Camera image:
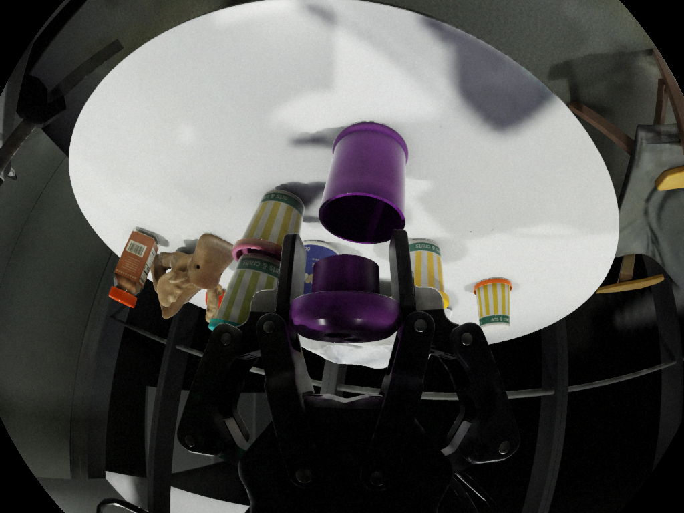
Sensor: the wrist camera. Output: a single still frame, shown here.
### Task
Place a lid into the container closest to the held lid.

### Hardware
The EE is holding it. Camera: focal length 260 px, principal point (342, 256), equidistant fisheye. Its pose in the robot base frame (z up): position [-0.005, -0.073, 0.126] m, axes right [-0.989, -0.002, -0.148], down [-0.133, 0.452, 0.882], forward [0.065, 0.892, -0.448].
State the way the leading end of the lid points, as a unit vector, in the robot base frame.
[0.13, 0.00, -0.99]

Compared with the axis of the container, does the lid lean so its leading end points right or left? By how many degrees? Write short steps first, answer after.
Leading end at (346, 269)
30 mm back along its center line: (344, 337)
If it were straight, that would be at (335, 336)
The difference has a component of 9.4 px right
At about 2.49 px/mm, that's 9.4 / 2.49 = 3.8 mm
Its back end leans asin(3.8 / 30) = 7° that way, so its leading end points left
=> left, 7°

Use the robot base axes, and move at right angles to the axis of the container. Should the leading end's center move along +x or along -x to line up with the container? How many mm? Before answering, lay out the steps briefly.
Move right ≈ 3.8 mm, along [-1.00, 0.03, 0.00]
Move farther from the camera ≈ -0.3 mm, along [0.03, 1.00, 0.00]
x: 3.8 × -1.0 + -0.3 × 0.03 = -3.8 mm
=> -x, 3.8 mm

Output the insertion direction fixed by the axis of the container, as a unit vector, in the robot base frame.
[0.00, 0.00, -1.00]
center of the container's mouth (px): (361, 221)
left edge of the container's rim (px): (321, 216)
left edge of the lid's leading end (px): (313, 268)
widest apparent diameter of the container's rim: 80 px
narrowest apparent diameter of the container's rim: 46 px
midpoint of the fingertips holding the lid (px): (346, 237)
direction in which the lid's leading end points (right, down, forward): [0.02, -0.89, 0.45]

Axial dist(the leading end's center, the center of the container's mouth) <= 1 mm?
no
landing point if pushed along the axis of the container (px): (353, 221)
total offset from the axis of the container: 3.8 mm
